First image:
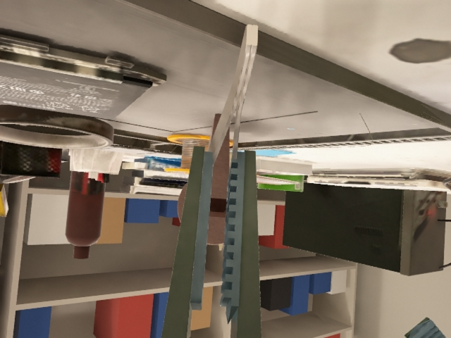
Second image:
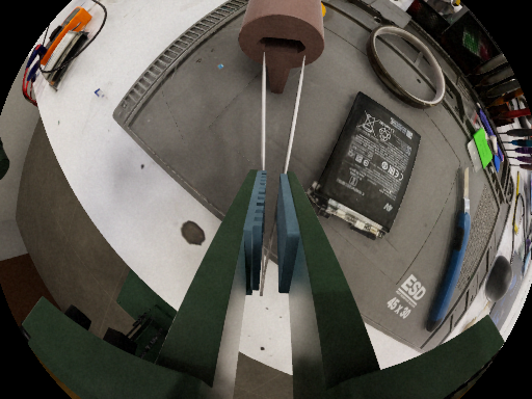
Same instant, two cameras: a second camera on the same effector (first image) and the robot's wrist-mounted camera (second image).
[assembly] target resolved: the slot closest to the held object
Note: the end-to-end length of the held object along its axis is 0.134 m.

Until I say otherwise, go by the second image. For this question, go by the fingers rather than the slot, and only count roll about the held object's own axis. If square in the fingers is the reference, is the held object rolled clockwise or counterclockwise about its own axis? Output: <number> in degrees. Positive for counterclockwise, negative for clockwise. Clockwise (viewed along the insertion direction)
+0.7
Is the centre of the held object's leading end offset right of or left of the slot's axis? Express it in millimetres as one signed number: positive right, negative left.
+2
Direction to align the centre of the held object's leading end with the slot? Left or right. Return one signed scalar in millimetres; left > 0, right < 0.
+2
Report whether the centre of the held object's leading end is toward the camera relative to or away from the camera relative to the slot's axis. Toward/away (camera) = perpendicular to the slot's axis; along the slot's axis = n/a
away
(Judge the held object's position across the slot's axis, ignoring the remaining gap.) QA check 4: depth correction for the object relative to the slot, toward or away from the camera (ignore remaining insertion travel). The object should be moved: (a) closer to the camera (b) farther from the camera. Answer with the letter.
a
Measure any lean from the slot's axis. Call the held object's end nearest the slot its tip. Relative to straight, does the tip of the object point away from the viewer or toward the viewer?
toward
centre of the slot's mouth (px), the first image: x=214, y=207
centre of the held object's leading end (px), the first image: x=211, y=202
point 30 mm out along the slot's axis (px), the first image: x=218, y=211
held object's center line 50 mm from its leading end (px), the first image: x=218, y=174
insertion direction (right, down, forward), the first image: [-0.08, 0.04, 1.00]
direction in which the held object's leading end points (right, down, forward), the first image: [-0.09, 0.31, 0.95]
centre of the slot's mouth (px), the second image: x=281, y=45
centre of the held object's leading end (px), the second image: x=284, y=53
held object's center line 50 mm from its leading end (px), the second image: x=275, y=155
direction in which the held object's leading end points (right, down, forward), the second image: [0.09, -0.95, -0.31]
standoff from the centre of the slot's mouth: 3 mm
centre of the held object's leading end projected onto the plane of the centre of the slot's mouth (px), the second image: x=284, y=49
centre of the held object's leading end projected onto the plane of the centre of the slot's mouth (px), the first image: x=211, y=202
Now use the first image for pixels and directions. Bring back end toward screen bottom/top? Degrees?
Toward screen bottom, 15.5°
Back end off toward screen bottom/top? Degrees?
Toward screen top, 15.5°
